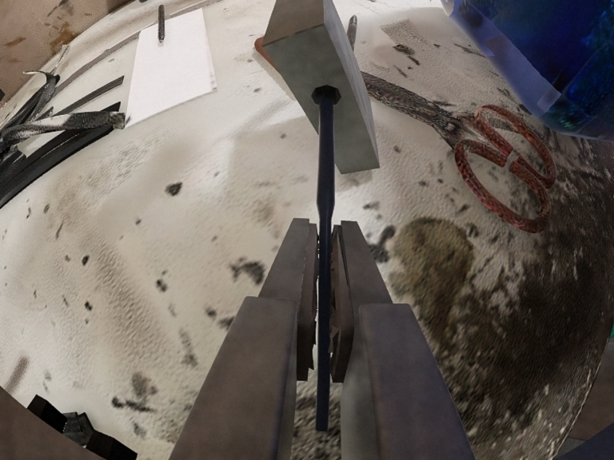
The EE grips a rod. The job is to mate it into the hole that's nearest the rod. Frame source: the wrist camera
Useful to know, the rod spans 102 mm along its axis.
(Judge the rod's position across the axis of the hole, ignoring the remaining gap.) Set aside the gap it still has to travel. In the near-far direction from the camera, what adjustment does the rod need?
Move it nearer the camera.

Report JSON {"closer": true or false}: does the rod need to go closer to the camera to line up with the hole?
{"closer": true}

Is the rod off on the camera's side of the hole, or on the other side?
the other side

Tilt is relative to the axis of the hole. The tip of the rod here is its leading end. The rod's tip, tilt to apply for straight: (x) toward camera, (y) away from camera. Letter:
x

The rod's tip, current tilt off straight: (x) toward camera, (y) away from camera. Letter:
y

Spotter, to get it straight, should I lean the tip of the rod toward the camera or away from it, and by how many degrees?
Toward the camera, 7°
